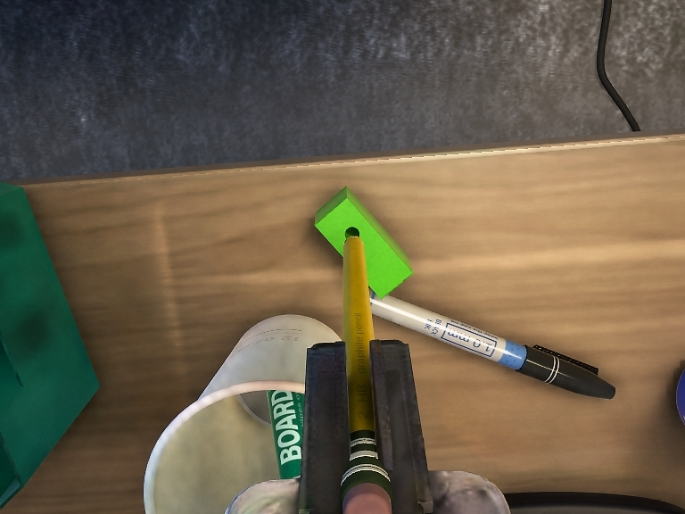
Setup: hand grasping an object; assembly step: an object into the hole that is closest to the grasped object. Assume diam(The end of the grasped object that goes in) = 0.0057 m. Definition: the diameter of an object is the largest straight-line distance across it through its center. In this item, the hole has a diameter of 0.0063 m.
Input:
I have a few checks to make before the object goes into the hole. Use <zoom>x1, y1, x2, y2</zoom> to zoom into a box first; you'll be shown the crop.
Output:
<zoom>290, 180, 390, 280</zoom>
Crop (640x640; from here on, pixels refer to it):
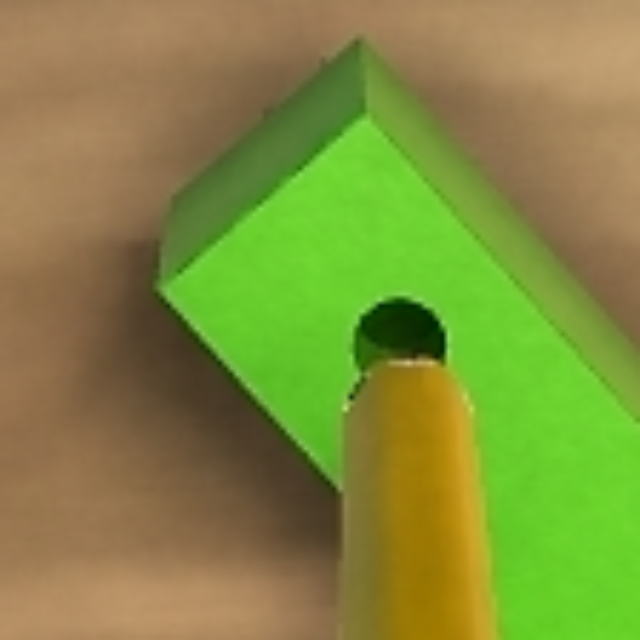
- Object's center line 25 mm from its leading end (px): (409, 455)
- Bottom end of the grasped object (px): (404, 357)
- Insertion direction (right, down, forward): [0.00, -0.26, 0.97]
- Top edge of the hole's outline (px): (399, 298)
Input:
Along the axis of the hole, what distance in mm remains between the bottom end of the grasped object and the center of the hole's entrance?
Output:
Can't tell exactly from nearly end-on: about 19 to 50 mm. A side view would settle it.
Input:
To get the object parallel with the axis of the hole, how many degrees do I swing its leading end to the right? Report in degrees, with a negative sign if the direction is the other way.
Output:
0
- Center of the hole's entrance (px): (399, 345)
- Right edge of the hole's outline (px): (446, 345)
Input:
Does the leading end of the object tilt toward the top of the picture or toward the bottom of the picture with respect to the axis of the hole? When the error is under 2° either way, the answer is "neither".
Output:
neither
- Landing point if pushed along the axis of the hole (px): (396, 265)
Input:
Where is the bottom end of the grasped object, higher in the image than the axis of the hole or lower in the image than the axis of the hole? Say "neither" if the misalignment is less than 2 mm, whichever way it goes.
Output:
Higher
